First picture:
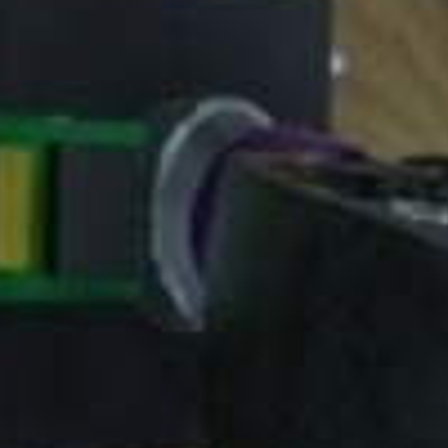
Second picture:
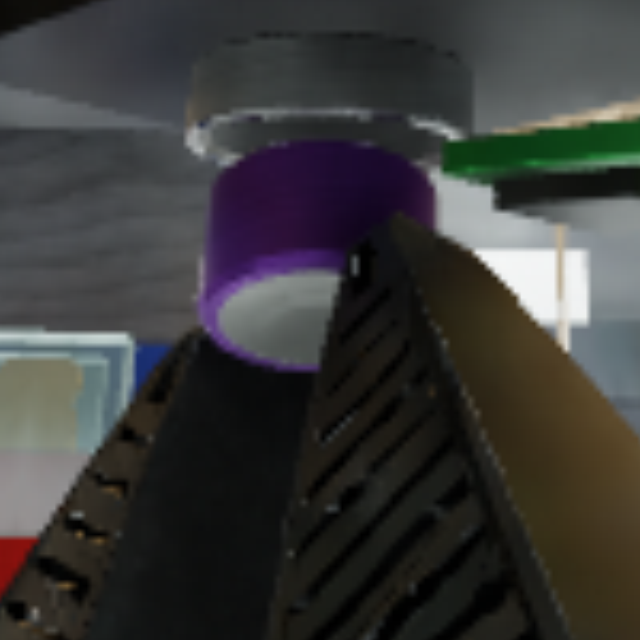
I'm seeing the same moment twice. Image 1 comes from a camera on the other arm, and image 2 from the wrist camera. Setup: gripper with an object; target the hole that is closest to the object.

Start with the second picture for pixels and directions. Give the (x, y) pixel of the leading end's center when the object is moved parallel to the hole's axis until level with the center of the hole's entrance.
(327, 147)
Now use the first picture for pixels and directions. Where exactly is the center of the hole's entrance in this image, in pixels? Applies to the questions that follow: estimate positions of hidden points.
(228, 215)
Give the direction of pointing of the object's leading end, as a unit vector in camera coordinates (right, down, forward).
[-0.48, -0.30, 0.82]
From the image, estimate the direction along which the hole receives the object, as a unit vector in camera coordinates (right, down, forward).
[-0.70, -0.08, 0.71]
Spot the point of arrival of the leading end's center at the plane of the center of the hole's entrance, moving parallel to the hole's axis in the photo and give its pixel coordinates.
(229, 216)
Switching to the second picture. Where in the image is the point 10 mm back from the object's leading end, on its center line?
(318, 320)
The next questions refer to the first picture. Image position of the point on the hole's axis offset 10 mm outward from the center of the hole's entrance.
(310, 215)
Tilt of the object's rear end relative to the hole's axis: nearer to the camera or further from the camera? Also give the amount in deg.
15° nearer
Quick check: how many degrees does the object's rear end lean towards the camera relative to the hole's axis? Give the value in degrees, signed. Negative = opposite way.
15
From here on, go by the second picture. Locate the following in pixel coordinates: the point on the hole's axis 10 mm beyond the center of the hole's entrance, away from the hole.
(323, 279)
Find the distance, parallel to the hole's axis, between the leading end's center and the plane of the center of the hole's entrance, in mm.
3.8 mm
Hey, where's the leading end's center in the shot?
(324, 196)
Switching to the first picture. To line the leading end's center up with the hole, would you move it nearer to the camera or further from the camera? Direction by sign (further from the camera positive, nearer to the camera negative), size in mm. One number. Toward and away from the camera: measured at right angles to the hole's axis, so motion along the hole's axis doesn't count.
-0.3
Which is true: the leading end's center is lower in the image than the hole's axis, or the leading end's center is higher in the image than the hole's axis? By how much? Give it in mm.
0.1 mm lower
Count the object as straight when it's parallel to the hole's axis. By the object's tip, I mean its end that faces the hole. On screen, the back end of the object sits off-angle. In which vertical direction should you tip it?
Up
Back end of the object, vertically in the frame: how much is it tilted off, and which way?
12°, down
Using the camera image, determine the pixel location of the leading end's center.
(260, 216)
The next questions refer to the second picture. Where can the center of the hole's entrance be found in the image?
(330, 146)
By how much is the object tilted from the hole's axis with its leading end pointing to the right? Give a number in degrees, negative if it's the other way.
0
